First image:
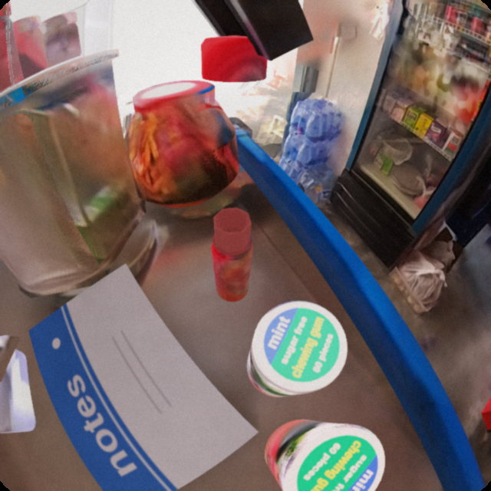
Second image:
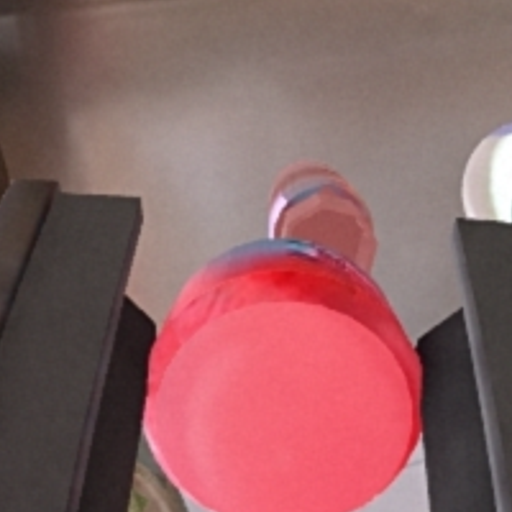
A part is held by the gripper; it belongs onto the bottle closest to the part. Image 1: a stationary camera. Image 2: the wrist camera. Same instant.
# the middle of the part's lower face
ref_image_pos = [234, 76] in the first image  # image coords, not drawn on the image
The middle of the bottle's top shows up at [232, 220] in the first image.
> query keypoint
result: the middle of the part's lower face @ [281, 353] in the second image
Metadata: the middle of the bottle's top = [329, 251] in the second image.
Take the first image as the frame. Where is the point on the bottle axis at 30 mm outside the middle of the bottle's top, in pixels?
[232, 180]

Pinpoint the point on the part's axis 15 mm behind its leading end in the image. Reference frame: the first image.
[234, 46]

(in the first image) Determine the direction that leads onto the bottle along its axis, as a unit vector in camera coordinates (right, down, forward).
[-0.05, 0.62, 0.78]

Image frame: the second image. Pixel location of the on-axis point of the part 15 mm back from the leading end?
[283, 405]

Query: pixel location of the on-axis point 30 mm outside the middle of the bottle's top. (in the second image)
[342, 283]

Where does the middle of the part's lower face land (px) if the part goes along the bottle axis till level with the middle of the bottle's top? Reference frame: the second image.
[276, 231]

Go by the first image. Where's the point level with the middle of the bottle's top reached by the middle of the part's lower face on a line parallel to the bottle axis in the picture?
[231, 205]

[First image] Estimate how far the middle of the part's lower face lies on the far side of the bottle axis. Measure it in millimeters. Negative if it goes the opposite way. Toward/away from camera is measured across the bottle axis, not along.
14

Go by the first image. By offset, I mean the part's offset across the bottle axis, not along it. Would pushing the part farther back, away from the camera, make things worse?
Yes

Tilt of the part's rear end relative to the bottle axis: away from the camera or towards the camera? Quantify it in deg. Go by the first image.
0 deg

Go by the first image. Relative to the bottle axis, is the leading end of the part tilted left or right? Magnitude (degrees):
0 deg

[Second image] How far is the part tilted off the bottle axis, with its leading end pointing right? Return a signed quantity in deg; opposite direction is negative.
0

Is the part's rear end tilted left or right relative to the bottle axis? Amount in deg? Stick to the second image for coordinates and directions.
0 deg

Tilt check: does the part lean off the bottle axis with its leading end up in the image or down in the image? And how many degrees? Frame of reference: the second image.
0 deg
